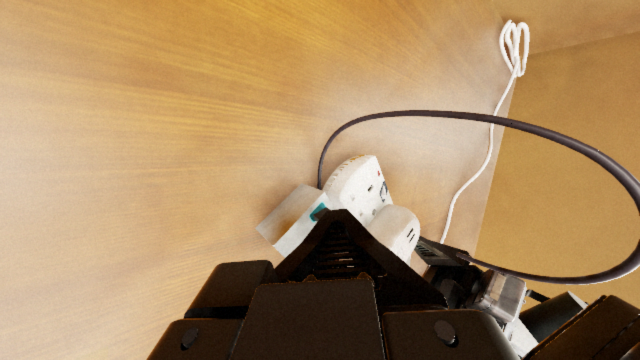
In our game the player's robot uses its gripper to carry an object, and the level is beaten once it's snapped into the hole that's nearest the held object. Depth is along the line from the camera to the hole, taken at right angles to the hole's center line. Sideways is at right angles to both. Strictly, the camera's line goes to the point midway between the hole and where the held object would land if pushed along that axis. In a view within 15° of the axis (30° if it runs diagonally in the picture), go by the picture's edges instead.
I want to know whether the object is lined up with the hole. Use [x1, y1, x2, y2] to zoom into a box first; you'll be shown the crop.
[250, 160, 350, 260]
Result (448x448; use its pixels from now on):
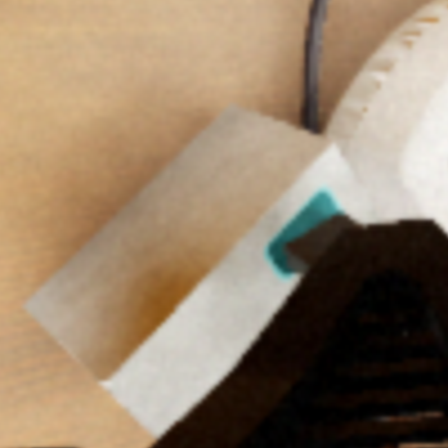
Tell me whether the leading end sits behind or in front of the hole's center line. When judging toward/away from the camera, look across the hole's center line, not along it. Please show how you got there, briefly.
Leading end at (315, 238), hole at (305, 233)
Gap along the axis ≈ 4.9 mm
Pushed straight in, it lands at (296, 229)
Its miss has a component of 9.5 px toward the viewer
Scale that way ≈ 4.33 px/mm
Offset = 9.5 / 4.33 = 2.2 mm
=> in front
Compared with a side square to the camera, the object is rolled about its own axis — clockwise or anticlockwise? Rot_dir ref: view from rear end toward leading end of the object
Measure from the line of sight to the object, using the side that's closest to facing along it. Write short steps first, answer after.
Across its leading end, its midline runs from (285, 257) to (343, 221)
Square to the camera, that would run from (294, 269) to (335, 208)
So it's rolled about 32° clockwise
=> clockwise
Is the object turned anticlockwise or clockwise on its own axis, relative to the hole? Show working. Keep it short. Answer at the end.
Across its leading end, its midline runs from (285, 257) to (343, 221)
Matched to the hole, that would run from (288, 264) to (340, 213)
So it's rolled about 16° clockwise
=> clockwise
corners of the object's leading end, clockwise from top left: (282, 246), (341, 210), (346, 231), (288, 267)
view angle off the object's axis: 44°
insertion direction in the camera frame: [-0.62, -0.19, 0.76]
